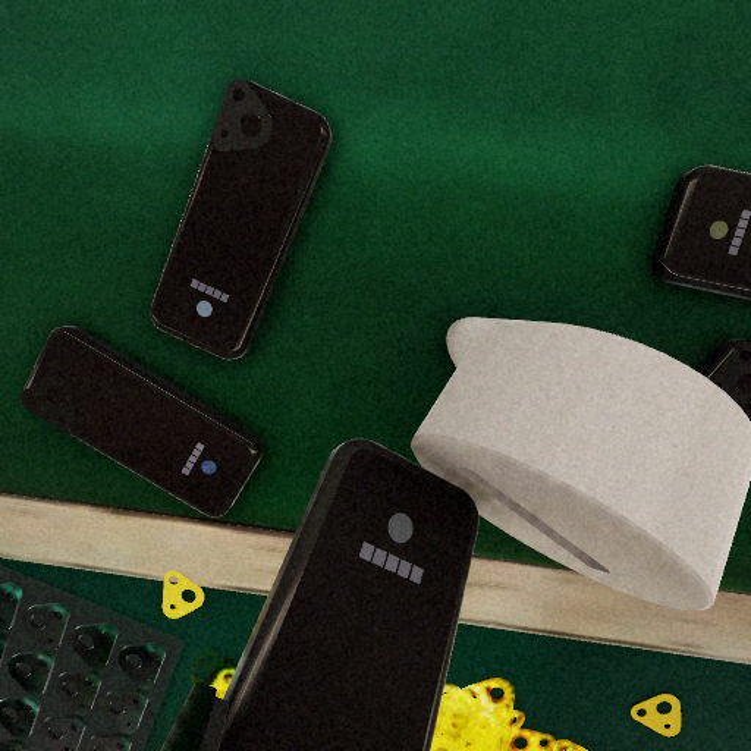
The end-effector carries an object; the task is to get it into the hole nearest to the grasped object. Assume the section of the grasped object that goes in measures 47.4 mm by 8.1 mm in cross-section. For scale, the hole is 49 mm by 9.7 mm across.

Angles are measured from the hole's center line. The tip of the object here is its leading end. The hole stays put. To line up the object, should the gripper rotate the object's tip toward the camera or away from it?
Rotate the tip 7° toward the camera.

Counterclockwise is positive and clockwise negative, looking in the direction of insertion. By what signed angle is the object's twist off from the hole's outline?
-6°

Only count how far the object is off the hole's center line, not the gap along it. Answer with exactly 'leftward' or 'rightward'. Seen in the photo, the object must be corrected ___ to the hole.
rightward

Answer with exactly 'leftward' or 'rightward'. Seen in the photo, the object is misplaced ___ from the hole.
leftward

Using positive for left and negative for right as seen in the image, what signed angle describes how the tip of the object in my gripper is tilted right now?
14°
